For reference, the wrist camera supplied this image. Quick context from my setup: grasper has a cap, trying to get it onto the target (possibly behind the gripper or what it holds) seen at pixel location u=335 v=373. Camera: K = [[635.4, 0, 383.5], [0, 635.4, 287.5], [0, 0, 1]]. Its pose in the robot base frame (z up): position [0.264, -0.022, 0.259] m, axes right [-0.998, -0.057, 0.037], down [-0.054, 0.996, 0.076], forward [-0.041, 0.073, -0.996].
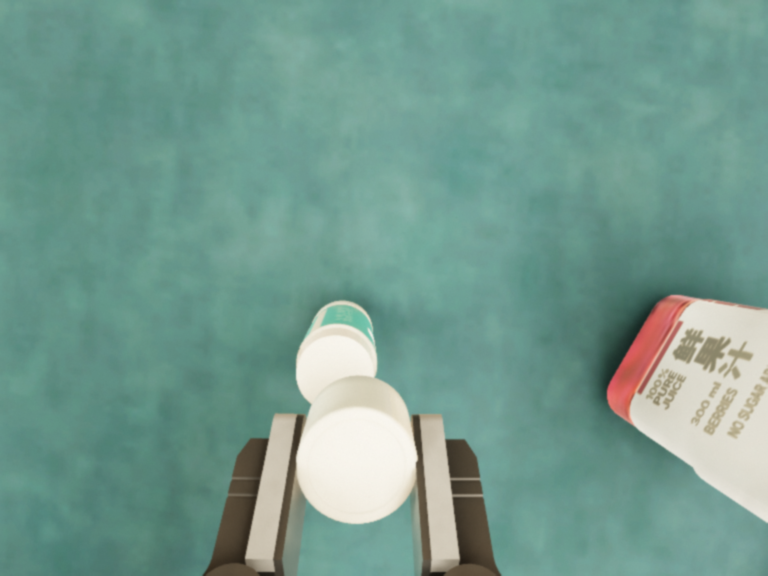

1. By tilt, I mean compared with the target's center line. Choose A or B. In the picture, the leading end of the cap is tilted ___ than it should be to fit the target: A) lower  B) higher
B

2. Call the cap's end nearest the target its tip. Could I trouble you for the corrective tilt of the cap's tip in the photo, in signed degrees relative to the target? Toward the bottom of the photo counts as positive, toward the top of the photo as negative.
+2.3°

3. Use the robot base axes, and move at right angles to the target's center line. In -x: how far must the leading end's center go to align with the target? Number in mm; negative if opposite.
-7.0

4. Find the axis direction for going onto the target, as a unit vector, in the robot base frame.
[0.00, 0.00, -1.00]

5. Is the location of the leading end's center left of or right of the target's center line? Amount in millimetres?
right, 6.6 mm

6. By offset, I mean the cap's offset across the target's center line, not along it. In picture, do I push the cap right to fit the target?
No

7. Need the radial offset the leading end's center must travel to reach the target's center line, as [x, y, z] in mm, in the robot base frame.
[7.0, -7.4, 0.0]

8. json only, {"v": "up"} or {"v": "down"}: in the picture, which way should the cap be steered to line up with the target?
{"v": "up"}

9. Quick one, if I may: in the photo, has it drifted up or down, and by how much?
Down, 7.8 mm

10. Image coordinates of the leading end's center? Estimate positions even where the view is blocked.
(358, 425)

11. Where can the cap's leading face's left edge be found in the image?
(307, 425)

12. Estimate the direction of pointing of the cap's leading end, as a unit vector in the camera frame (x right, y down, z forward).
[-0.03, -0.12, 0.99]

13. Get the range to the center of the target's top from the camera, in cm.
18.0 cm

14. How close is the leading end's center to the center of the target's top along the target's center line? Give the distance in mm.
Hard to tell from nearly end-on: roughly 7 to 26 mm. A look from the side would help.

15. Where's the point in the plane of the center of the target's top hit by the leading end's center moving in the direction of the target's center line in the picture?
(358, 400)

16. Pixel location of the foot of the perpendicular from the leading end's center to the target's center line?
(331, 394)
